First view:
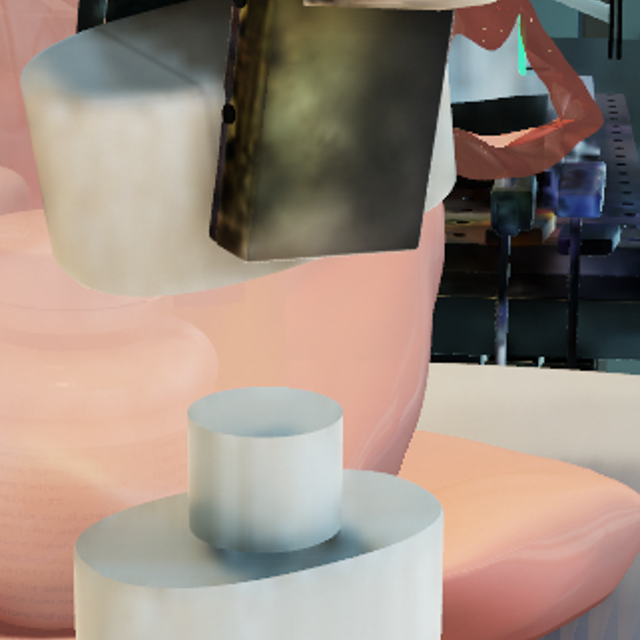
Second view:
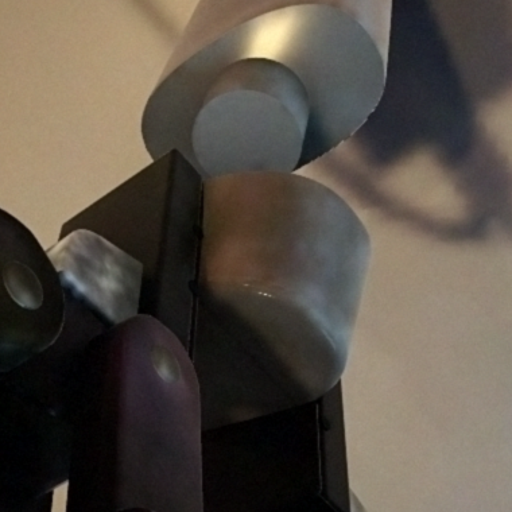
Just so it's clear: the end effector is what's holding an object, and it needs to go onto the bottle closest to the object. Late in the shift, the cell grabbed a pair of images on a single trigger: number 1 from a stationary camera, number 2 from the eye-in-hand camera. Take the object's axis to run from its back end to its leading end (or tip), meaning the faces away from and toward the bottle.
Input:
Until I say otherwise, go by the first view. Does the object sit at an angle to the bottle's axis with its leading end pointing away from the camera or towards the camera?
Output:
away

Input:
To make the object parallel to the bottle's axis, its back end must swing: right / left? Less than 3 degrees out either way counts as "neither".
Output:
right

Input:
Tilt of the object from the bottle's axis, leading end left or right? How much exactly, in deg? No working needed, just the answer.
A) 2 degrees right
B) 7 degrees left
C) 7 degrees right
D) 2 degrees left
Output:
C

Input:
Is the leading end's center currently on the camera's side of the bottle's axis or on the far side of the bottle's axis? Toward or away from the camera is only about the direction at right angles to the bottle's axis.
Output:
camera's side

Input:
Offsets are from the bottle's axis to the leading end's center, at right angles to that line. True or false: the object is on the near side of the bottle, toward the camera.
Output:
True
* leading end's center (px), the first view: x=261, y=212
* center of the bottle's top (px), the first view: x=265, y=410
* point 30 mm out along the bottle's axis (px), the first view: x=267, y=157
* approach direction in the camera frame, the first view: [-0.05, 0.96, 0.29]
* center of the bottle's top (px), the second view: x=246, y=142
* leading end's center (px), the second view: x=222, y=260
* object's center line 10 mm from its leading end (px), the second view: x=205, y=310
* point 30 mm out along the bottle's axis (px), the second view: x=217, y=238
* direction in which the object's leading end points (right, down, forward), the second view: [0.29, -0.71, 0.64]
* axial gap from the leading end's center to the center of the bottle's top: 25.3 mm
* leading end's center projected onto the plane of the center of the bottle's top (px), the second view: x=246, y=178
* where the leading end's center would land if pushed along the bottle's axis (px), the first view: x=260, y=430

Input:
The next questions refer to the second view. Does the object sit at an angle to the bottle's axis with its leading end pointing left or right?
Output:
right
